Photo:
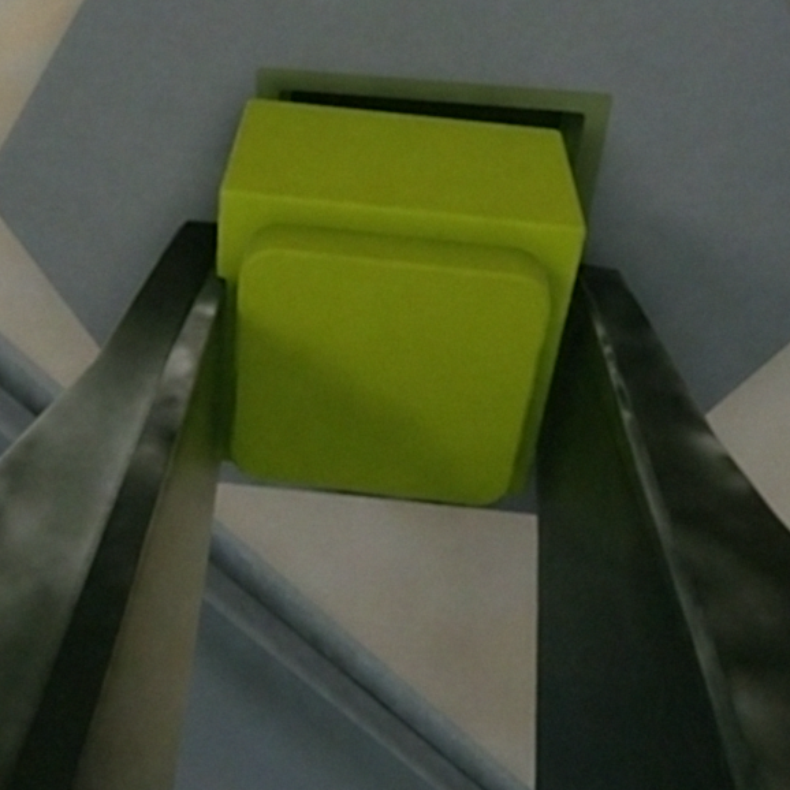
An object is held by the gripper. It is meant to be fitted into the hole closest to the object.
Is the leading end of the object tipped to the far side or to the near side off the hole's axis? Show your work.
Leading end at (386, 243)
20 mm back along its center line: (382, 361)
If it were straight, that would be at (379, 366)
The difference has a component of 5.1 px to the near side
At about 8.34 px/mm, that's 5.1 / 8.34 = 0.6 mm
Its rear end leans asin(0.6 / 20) = 2° that way, so its leading end points to the far side
Answer: far side
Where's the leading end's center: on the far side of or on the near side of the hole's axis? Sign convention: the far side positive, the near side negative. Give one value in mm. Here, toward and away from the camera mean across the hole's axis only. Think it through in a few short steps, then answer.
Leading end at (386, 243), hole at (417, 228)
Gap along the axis ≈ 5.7 mm
Pushed straight in, it lands at (388, 214)
Its miss has a component of 11.9 px to the near side
Scale that way ≈ 7.4 px/mm
Offset = 11.9 / 7.4 = 1.6 mm
Answer: -1.6
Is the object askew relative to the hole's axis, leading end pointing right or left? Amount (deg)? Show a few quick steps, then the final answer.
Leading end at (386, 243)
20 mm back along its center line: (382, 361)
If it were straight, that would be at (379, 366)
The difference has a component of 3.0 px right
At about 10.85 px/mm, that's 3.0 / 10.85 = 0.3 mm
Its rear end leans asin(0.3 / 20) = 1° that way, so its leading end points left
Answer: left, 1°
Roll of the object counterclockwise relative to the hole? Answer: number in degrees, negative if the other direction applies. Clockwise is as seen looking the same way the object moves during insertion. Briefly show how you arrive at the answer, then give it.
Across its leading end, its midline runs from (241, 228) to (534, 259)
Matched to the hole, that would run from (241, 232) to (534, 255)
So it's rolled about 2° clockwise
Answer: -2
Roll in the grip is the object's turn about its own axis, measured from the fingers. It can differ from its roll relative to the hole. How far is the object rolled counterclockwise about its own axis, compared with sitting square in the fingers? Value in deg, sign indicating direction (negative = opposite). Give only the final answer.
-1
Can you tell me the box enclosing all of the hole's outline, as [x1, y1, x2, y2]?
[272, 89, 586, 352]
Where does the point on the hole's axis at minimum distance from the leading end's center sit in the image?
(417, 257)
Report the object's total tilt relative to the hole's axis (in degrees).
2°
